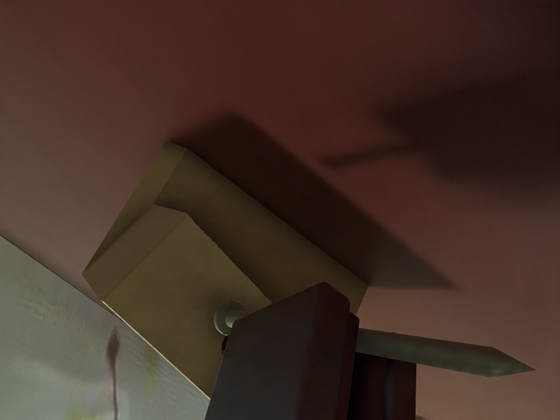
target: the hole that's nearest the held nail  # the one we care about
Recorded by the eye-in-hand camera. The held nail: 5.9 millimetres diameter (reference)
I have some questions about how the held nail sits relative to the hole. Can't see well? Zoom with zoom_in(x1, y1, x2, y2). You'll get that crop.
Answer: zoom_in(160, 230, 350, 420)
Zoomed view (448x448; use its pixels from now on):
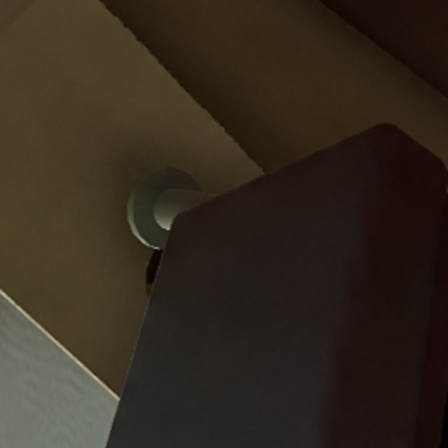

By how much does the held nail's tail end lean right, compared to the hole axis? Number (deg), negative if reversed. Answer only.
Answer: +9

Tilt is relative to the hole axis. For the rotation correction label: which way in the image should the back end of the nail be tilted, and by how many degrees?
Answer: Left, 9°

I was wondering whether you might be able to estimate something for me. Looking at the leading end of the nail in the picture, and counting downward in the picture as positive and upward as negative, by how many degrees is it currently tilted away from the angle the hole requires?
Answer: +7°

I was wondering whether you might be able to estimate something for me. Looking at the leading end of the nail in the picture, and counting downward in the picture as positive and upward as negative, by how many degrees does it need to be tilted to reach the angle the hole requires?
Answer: -7°

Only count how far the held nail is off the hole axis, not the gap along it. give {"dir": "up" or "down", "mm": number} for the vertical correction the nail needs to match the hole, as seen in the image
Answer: {"dir": "down", "mm": 7.0}

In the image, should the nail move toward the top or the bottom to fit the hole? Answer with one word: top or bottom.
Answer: bottom
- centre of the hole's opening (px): (200, 274)
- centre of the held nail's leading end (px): (163, 207)
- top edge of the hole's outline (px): (200, 217)
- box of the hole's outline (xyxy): [146, 217, 253, 332]
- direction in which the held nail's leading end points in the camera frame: [-0.54, 0.07, 0.84]
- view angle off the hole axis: 27 degrees
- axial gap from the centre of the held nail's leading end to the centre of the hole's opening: 5.0 mm
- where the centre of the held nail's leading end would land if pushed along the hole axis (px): (141, 193)
